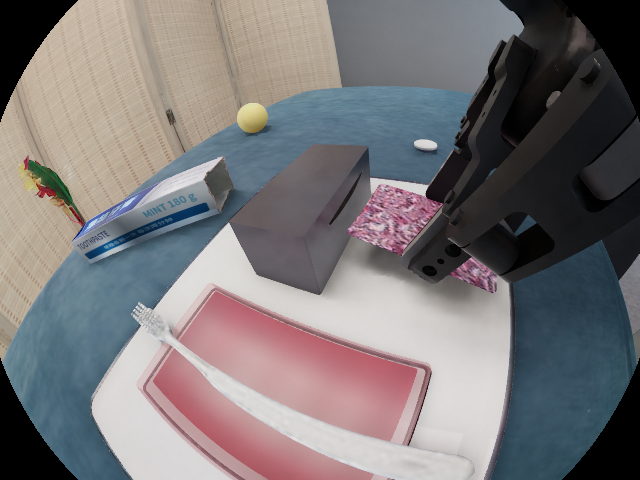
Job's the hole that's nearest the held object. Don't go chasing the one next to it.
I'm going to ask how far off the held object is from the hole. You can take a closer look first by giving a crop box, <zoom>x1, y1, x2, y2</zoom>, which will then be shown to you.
<zoom>310, 140, 470, 300</zoom>
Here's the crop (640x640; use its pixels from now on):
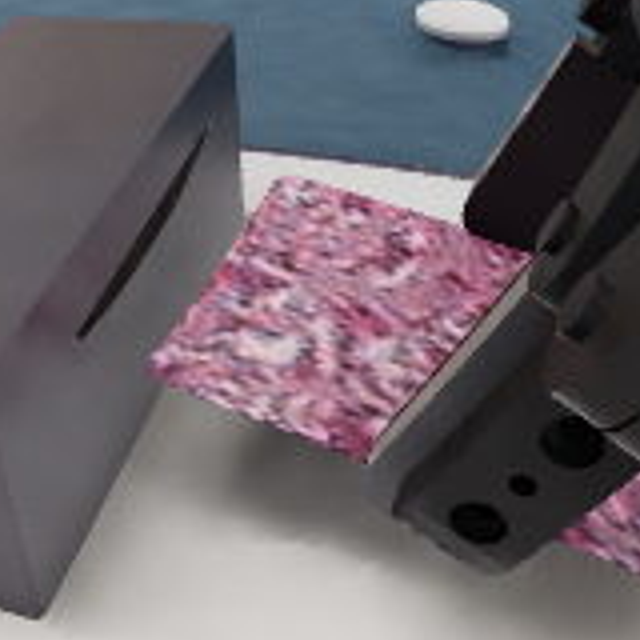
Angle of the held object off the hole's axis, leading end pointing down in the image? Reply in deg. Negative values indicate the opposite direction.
-10
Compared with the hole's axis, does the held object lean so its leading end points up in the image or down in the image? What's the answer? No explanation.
up
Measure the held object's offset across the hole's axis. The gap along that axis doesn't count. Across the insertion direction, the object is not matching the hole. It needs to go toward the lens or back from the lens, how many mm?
Toward the lens, 3 mm.
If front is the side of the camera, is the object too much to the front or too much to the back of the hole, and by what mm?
Too much to the back, 3 mm.
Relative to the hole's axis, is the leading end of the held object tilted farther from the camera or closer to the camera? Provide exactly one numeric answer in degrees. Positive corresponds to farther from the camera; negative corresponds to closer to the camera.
0
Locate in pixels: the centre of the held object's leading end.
[218, 263]
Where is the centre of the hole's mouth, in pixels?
[153, 226]
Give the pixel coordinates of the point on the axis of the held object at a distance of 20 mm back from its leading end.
[345, 306]
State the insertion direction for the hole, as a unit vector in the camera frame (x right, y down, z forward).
[-0.89, -0.18, 0.41]
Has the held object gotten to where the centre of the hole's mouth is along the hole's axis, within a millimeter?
no
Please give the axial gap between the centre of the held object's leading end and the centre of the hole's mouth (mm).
10
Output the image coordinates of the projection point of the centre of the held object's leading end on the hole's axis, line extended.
[217, 235]
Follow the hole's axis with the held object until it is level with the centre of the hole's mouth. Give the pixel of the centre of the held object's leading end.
[156, 255]
